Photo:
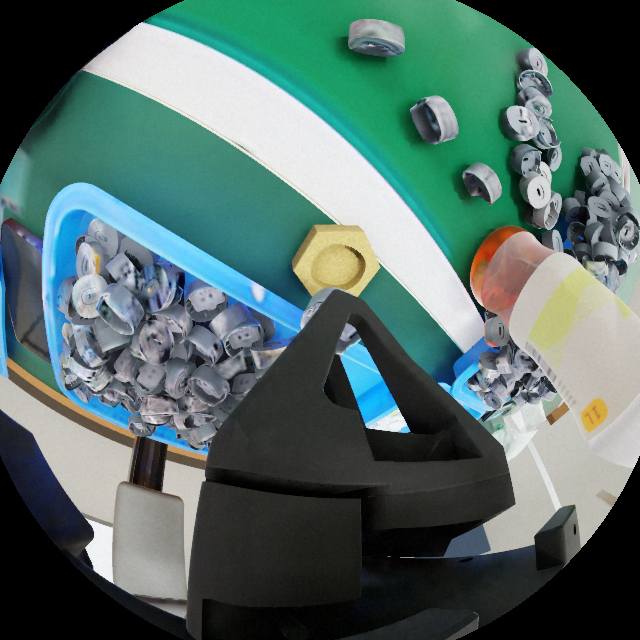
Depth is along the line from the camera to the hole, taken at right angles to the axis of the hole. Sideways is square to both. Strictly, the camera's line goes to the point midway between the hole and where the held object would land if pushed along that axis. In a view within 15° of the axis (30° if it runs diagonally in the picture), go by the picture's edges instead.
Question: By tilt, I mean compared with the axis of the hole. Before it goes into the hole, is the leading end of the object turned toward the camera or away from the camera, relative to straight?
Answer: away

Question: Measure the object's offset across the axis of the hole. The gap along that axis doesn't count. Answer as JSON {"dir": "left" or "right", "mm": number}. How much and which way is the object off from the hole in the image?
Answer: {"dir": "left", "mm": 9}

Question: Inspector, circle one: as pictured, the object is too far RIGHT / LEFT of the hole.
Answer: Left

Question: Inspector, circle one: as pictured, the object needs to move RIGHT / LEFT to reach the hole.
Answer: Right

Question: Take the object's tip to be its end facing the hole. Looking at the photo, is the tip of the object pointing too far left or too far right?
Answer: It's pointing too far right.
